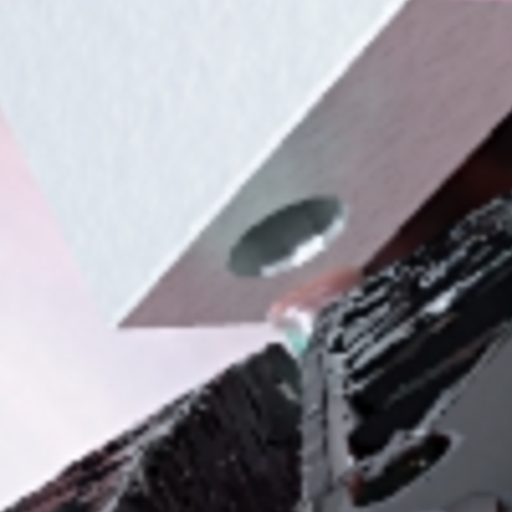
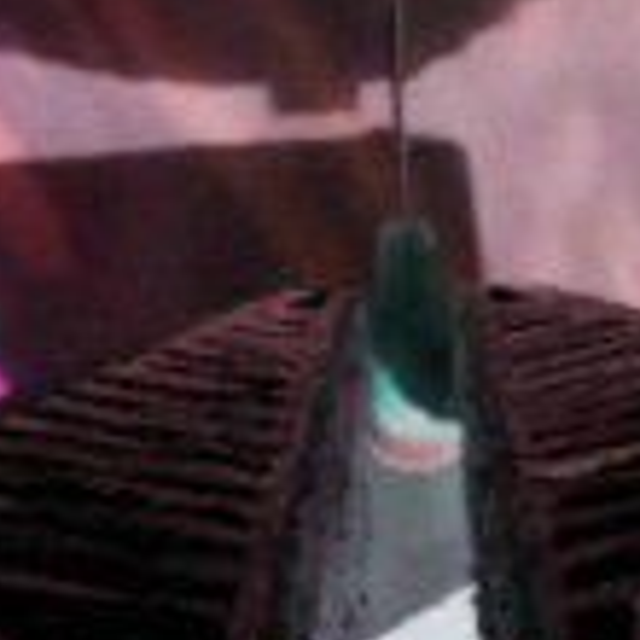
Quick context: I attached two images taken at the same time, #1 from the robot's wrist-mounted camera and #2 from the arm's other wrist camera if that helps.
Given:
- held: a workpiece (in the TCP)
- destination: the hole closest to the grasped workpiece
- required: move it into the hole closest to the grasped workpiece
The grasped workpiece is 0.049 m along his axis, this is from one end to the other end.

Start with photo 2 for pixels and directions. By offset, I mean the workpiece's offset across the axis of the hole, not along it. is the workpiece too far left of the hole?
no
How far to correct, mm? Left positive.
1.0 mm
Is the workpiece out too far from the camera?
Yes
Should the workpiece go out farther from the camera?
No
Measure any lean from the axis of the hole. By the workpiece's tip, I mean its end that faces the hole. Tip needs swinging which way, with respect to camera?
Away from the camera.
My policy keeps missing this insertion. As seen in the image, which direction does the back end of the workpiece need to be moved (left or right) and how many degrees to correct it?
Left, 1.6 degrees
